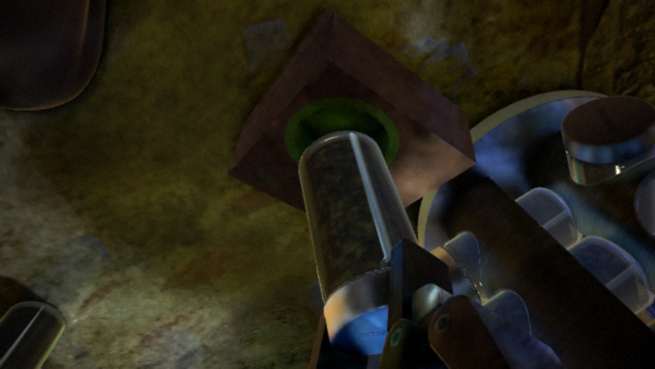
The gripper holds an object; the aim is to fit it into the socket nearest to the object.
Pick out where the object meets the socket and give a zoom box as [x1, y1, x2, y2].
[160, 69, 460, 369]
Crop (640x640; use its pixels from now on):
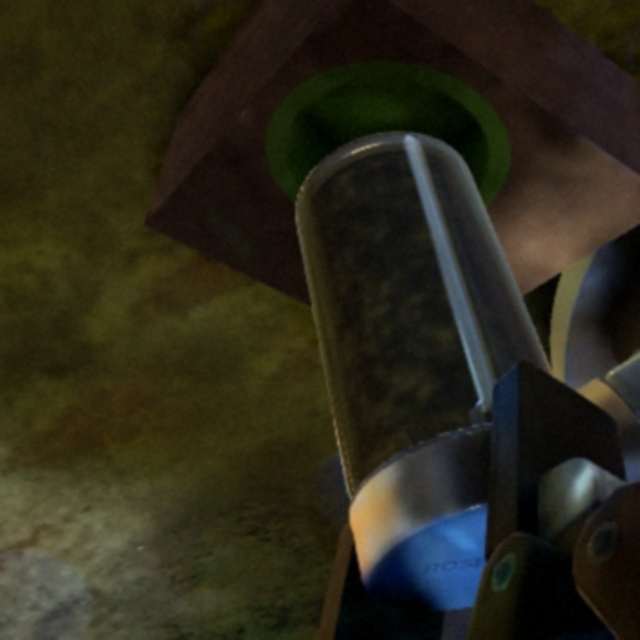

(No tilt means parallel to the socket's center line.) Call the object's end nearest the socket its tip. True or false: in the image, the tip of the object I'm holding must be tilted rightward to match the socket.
True

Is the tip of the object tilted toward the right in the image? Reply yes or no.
no

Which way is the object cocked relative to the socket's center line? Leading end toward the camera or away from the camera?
away

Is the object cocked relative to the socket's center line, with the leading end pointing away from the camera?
yes

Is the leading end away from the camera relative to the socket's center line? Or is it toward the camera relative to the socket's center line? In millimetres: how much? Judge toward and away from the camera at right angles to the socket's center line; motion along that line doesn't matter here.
away, 6 mm

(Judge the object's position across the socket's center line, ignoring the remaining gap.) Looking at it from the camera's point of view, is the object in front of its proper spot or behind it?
behind
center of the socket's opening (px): [386, 159]
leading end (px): [382, 196]
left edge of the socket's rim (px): [285, 150]
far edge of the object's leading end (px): [378, 255]
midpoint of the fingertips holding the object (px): [475, 469]
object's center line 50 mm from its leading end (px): [431, 363]
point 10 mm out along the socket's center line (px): [383, 189]
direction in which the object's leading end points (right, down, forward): [-0.18, -0.72, 0.67]
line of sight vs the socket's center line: 44°
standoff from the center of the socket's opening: 7 mm
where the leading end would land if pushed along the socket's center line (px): [384, 176]
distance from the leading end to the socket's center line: 6 mm
